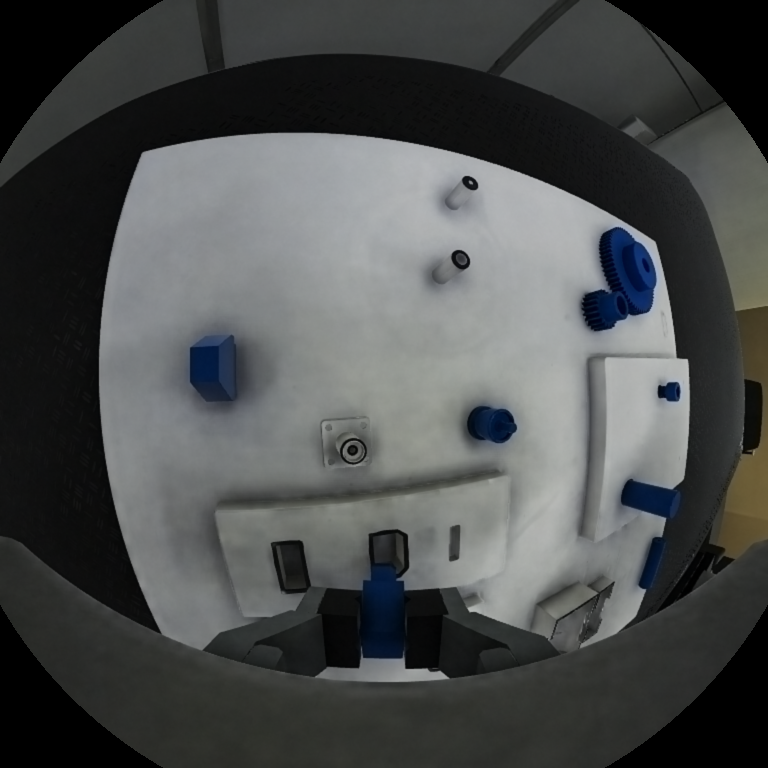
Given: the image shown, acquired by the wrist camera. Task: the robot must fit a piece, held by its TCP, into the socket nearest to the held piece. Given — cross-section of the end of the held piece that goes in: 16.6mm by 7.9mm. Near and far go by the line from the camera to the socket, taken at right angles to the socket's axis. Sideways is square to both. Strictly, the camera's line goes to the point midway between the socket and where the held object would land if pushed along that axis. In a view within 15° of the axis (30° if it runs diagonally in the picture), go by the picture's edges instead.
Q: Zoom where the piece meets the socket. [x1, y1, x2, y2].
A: [320, 480, 500, 660]
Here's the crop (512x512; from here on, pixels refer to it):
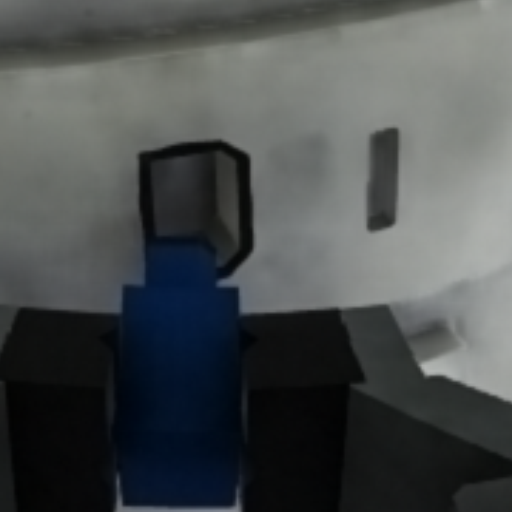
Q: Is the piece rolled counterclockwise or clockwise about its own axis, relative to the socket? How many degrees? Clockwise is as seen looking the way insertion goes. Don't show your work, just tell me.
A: 1 degree clockwise
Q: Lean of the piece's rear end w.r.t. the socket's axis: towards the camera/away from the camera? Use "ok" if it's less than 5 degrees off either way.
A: away
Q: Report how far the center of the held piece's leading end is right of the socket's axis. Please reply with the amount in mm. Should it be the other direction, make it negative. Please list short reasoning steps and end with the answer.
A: Leading end at (181, 278), socket at (197, 216)
Gap along the axis ≈ 13.2 mm
Pushed straight in, it lands at (156, 225)
Its miss has a component of 41.0 px left
Scale that way ≈ 7.5 px/mm
Offset = 41.0 / 7.5 = 5.5 mm
=> -5.5
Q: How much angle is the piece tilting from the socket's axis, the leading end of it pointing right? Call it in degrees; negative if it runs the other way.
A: 21
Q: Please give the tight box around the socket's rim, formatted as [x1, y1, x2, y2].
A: [150, 151, 241, 280]
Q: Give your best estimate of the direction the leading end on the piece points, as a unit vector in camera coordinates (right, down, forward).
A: [0.01, -0.30, 0.96]
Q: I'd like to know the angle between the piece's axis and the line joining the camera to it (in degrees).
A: 54
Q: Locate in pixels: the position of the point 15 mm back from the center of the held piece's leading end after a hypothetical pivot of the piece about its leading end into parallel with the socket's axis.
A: (218, 352)
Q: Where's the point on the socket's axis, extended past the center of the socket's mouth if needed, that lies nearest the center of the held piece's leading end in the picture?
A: (227, 267)
